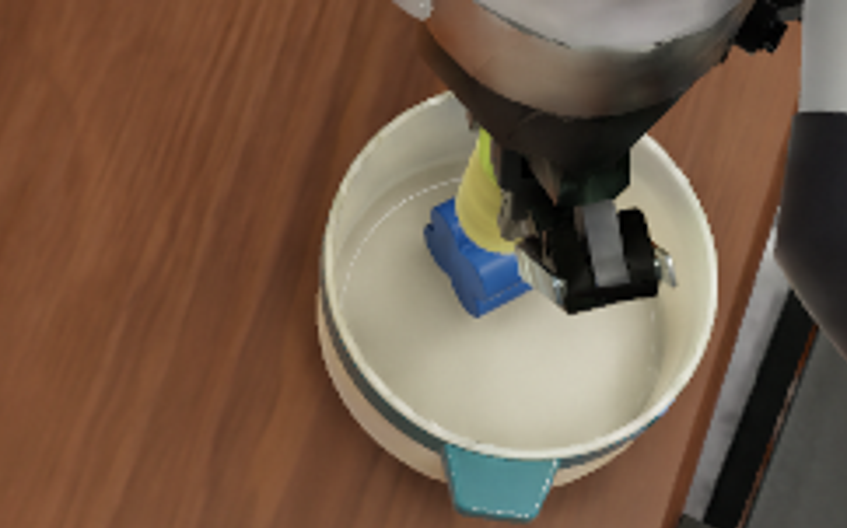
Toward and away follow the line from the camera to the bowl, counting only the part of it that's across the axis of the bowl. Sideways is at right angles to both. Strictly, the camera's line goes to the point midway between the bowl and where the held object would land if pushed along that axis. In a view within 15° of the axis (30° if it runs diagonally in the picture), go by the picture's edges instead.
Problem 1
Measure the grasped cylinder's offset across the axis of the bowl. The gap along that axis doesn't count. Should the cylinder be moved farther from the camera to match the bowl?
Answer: No
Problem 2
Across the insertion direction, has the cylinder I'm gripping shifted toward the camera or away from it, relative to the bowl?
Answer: It has shifted away from the camera.
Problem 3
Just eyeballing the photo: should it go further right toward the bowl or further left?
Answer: It should go further right.
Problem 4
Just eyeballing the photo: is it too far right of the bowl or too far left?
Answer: It's too far left.
